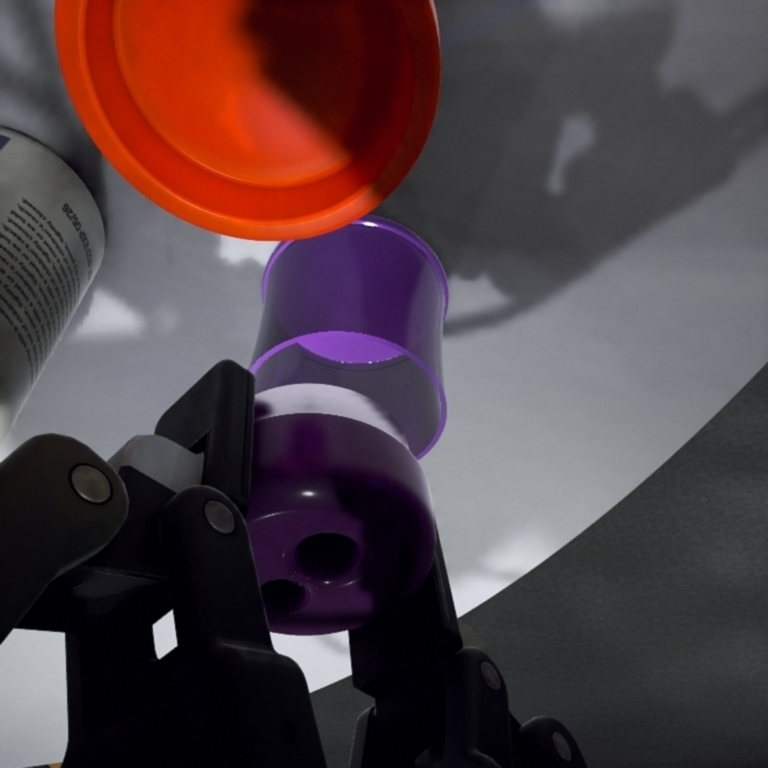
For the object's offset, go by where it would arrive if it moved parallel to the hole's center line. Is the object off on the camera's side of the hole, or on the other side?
the other side
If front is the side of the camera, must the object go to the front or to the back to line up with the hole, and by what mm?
To the front, 2.4 mm.
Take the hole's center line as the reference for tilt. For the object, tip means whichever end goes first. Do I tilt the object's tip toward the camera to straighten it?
Yes.
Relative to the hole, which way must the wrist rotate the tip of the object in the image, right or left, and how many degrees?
Right, 5 degrees
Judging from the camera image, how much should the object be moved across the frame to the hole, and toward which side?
5.6 mm toward the right
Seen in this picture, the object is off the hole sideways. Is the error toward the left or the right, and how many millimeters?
Toward the left, 5.6 mm
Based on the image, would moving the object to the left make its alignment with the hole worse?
Yes
